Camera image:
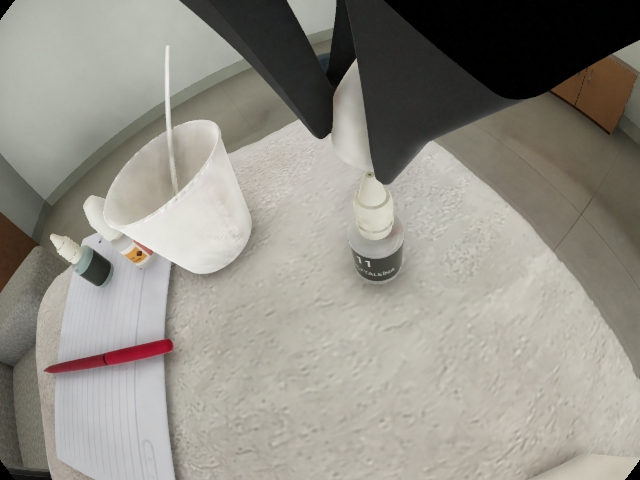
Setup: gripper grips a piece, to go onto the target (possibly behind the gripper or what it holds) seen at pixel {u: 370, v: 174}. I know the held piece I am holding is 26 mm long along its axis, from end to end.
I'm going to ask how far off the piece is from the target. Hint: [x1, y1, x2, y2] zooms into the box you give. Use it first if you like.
[290, 90, 420, 220]
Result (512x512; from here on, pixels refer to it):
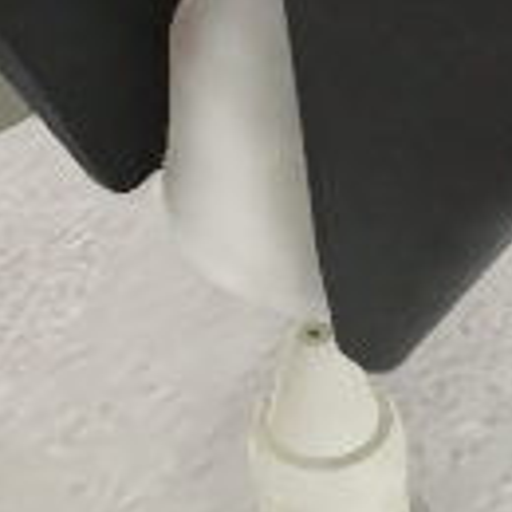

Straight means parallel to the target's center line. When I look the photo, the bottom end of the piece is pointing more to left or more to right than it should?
left

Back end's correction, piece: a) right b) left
b

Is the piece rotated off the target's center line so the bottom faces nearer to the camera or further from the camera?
Further

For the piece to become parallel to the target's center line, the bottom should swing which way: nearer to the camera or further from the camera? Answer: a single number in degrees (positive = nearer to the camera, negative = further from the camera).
+11
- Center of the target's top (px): [315, 333]
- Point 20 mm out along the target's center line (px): [294, 110]
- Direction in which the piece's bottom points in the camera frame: [0.03, 0.36, 0.93]
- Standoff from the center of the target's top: 12 mm
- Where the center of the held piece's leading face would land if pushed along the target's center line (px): [317, 336]
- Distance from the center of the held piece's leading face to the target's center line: 0 mm
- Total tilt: 15°
